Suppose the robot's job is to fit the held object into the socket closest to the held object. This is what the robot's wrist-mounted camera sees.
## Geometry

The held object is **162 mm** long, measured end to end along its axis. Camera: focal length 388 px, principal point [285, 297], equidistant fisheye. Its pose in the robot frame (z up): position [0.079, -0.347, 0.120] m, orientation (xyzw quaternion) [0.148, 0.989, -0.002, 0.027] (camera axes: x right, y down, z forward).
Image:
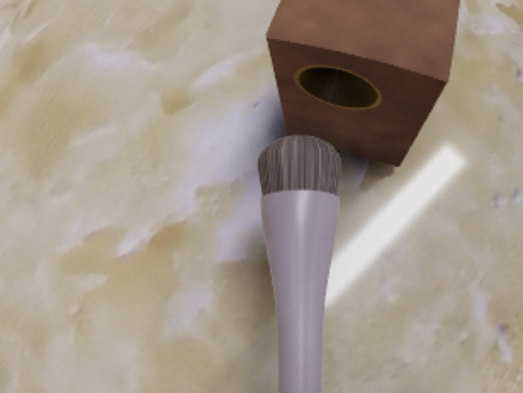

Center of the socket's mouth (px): [337, 88]
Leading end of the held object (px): [299, 138]
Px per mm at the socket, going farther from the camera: 2.1
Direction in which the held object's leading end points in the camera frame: [0.00, -1.00, 0.00]
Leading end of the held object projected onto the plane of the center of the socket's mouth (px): [321, 71]
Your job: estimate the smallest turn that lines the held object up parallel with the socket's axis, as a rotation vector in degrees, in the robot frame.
[0, 0, -17]
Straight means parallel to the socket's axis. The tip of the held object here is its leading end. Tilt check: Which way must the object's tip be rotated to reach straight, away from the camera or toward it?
The tip must be rotated 2° toward the camera.
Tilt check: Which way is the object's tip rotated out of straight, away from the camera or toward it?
The tip is rotated 2° away from the camera.
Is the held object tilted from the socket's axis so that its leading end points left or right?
Left
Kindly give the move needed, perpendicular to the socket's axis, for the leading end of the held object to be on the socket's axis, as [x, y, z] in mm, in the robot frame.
[-3.5, 2.3, -5.8]
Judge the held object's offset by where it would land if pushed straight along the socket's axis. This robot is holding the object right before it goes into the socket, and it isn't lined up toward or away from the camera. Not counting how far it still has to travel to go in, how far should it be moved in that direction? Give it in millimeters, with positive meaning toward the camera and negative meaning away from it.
-5.3 mm
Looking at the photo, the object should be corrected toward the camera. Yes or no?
No
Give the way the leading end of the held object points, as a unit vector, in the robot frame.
[-0.29, -0.96, 0.00]
